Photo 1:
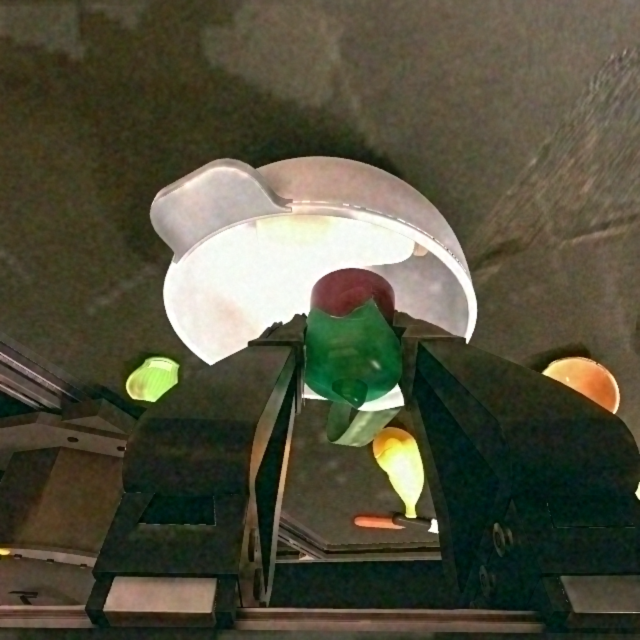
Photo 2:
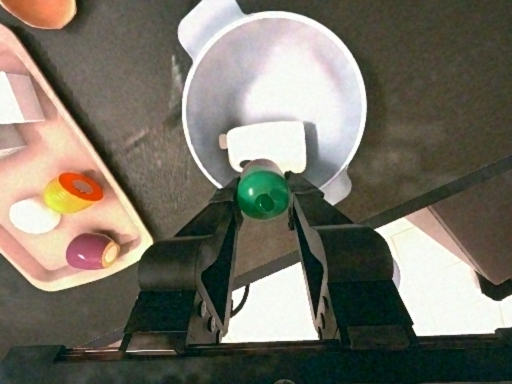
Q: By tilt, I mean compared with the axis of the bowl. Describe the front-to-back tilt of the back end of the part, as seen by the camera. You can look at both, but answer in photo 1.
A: Leaning toward the camera
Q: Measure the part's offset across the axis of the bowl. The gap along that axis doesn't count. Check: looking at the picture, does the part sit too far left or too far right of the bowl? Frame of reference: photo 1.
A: Too far right
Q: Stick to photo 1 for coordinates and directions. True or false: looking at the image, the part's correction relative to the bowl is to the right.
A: False
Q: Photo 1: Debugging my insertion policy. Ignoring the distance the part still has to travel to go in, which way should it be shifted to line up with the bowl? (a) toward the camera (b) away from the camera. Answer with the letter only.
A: b
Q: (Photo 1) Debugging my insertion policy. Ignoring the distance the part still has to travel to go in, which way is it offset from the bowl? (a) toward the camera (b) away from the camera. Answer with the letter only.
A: a
